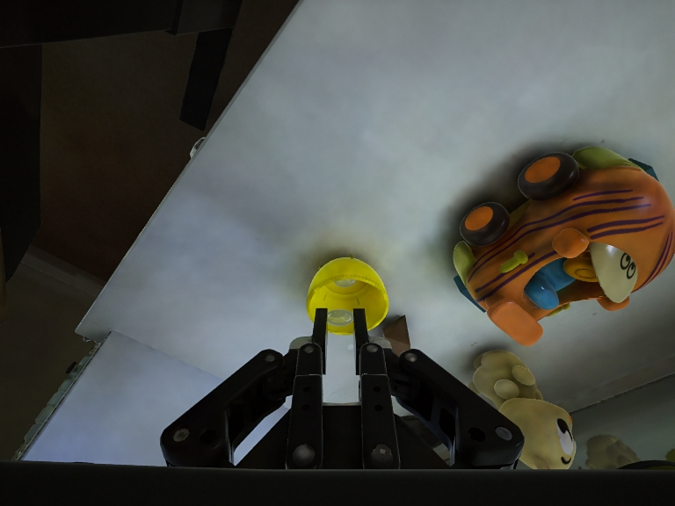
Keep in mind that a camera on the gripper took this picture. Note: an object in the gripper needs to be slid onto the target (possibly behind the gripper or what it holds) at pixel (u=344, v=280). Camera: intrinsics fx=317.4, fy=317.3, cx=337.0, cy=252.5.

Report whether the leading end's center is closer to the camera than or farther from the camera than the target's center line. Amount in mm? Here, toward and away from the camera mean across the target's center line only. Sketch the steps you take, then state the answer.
Leading end at (339, 313), target at (344, 280)
Gap along the axis ≈ 39.5 mm
Pushed straight on, it lands at (338, 274)
Its miss has a component of 6.7 px closer to the camera
Scale that way ≈ 1.02 px/mm
Offset = 6.7 / 1.02 = 6.6 mm
=> 6.6 mm closer
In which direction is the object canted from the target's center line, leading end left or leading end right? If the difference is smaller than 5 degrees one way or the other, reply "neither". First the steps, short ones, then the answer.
Leading end at (339, 313)
10 mm back along its center line: (339, 328)
If it were straight, that would be at (339, 325)
The difference has a component of 0.3 px left
At about 1.6 px/mm, that's 0.3 / 1.6 = 0.2 mm
Its back end leans asin(0.2 / 10) = 1° that way, so its leading end points right
=> neither
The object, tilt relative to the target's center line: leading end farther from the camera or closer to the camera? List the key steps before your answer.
Leading end at (339, 313)
10 mm back along its center line: (339, 328)
If it were straight, that would be at (339, 325)
The difference has a component of 4.5 px farther from the camera
At about 1.08 px/mm, that's 4.5 / 1.08 = 4.2 mm
Its back end leans asin(4.2 / 10) = 25° that way, so its leading end points closer to the camera
=> closer
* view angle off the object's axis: 71 degrees
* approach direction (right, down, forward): [-0.02, -0.59, 0.81]
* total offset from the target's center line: 8.2 mm
